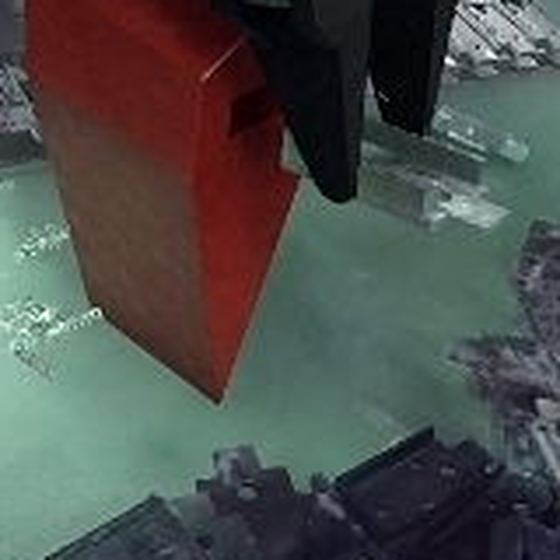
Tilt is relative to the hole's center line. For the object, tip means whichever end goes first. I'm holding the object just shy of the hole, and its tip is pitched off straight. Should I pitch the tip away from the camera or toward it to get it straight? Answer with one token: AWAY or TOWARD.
TOWARD
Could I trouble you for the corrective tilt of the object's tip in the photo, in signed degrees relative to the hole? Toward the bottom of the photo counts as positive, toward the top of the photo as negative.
-8°
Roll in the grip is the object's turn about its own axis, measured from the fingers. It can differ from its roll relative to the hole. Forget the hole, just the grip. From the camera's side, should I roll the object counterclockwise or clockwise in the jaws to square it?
counterclockwise
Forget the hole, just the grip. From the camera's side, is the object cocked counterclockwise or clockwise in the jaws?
clockwise
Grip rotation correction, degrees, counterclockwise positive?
+8°
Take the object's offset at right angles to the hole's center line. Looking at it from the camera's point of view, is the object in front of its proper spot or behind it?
behind
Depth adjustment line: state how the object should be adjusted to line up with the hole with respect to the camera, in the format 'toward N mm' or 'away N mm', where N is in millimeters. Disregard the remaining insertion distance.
toward 3.6 mm
